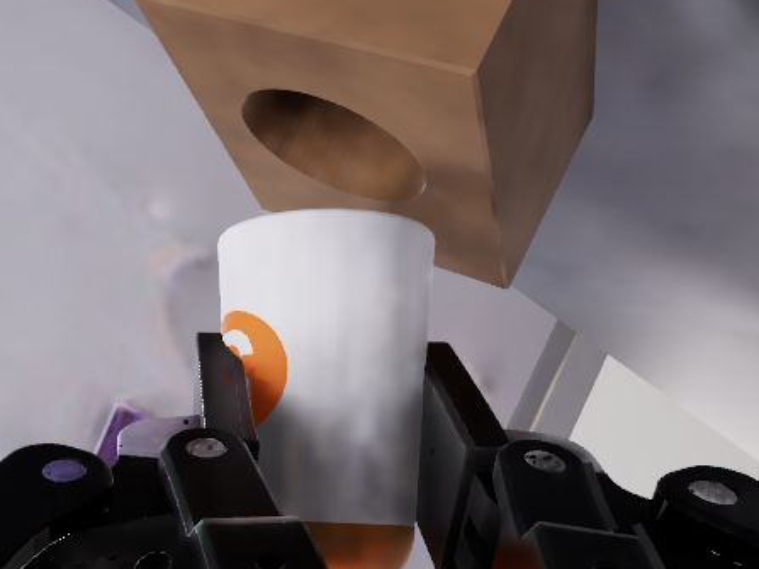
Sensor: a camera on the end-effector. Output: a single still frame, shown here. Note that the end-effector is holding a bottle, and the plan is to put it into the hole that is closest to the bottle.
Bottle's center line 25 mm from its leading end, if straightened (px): (256, 375)
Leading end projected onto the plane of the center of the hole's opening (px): (378, 132)
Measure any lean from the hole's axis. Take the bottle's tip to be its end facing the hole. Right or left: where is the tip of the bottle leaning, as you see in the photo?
left
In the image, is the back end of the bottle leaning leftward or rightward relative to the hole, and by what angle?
Rightward, 24.9°
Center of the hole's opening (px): (331, 148)
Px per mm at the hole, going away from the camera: 2.1
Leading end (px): (324, 240)
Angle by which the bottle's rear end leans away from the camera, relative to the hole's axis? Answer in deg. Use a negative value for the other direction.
-1.4
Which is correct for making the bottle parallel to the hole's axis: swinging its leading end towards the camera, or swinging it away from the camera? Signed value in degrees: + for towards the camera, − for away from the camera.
1.4
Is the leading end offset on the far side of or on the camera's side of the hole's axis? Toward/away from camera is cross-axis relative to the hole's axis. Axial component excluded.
Camera's side
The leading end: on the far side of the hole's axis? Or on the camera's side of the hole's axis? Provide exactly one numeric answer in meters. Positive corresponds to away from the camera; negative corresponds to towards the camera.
-0.0148
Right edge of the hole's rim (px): (422, 192)
